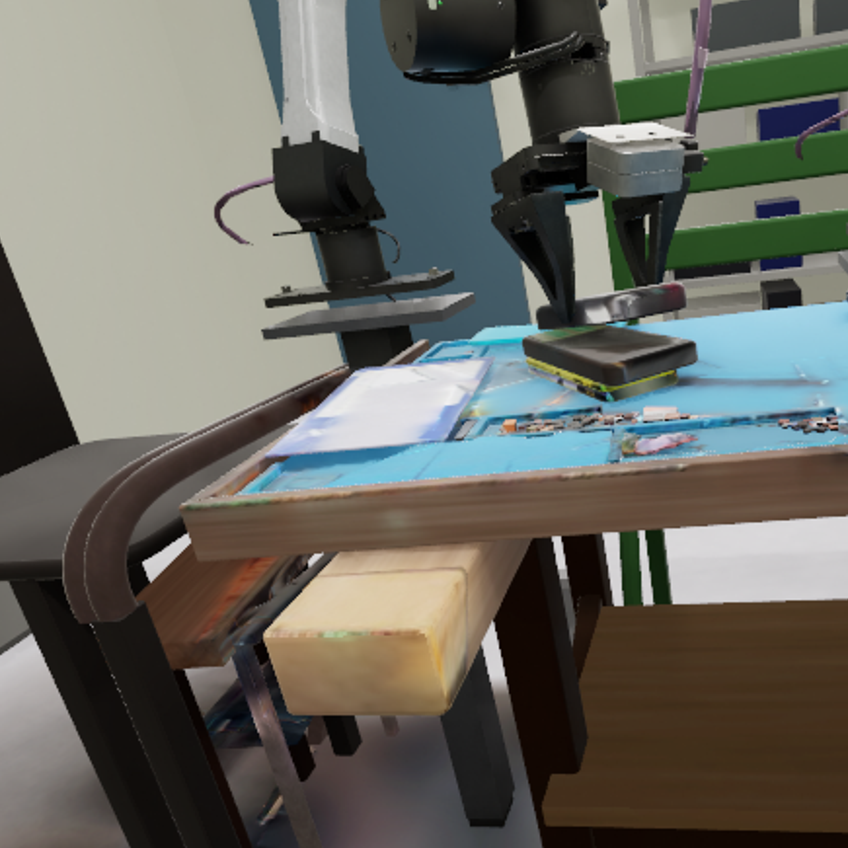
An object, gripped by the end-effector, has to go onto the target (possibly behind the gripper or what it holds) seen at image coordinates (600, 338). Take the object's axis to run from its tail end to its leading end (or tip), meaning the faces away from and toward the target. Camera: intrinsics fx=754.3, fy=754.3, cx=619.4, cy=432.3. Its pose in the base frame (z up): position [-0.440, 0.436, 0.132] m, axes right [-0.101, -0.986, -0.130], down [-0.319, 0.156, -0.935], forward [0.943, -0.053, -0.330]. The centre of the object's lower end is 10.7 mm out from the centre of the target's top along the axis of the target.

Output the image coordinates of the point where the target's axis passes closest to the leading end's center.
(598, 322)
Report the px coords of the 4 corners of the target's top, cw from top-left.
(517, 336), (593, 318), (697, 340), (609, 364)
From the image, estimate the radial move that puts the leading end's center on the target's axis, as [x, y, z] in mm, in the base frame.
[-3.1, 6.7, 0.0]
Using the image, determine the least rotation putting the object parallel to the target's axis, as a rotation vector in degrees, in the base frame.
[2, -8, 0]
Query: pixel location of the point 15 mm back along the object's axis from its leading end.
(603, 297)
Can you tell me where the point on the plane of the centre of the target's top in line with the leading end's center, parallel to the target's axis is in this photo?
(610, 335)
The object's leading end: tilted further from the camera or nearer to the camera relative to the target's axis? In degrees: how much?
nearer, 8°
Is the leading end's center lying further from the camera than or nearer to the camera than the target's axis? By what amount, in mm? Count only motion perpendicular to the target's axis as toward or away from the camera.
Hard to tell from this view: probably between 1.0 mm nearer and 24.0 mm further. I'd look again from closer, or from another side.
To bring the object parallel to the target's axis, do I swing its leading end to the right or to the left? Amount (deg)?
left, 3°
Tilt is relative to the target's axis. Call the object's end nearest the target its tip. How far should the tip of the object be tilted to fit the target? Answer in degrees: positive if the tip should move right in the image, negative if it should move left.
-3°
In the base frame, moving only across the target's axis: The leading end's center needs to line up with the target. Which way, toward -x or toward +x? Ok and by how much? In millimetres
Can't tell exactly from this view: somewhere between 23.0 mm -x and 2.0 mm +x. I'd look again from closer, or from another side.
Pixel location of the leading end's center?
(607, 319)
